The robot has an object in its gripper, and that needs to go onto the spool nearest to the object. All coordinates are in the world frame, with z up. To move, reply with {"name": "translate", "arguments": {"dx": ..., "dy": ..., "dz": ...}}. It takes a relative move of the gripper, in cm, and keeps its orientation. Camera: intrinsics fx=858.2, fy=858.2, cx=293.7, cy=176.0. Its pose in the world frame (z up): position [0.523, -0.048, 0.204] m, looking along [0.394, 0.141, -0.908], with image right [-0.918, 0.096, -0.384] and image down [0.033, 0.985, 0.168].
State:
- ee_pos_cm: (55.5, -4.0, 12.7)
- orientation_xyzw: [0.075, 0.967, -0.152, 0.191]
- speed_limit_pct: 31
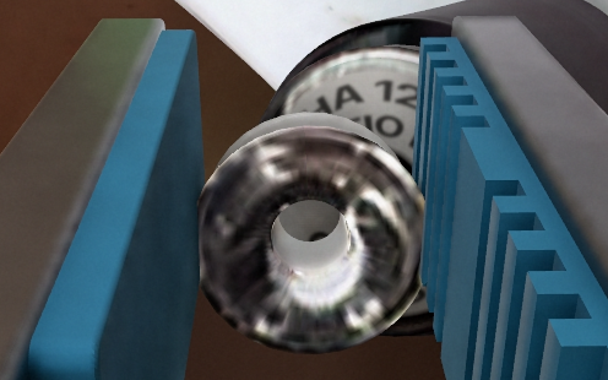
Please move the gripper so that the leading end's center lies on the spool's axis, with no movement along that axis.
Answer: {"name": "translate", "arguments": {"dx": -0.5, "dy": 0.0, "dz": 0.0}}

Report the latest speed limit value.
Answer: 31%
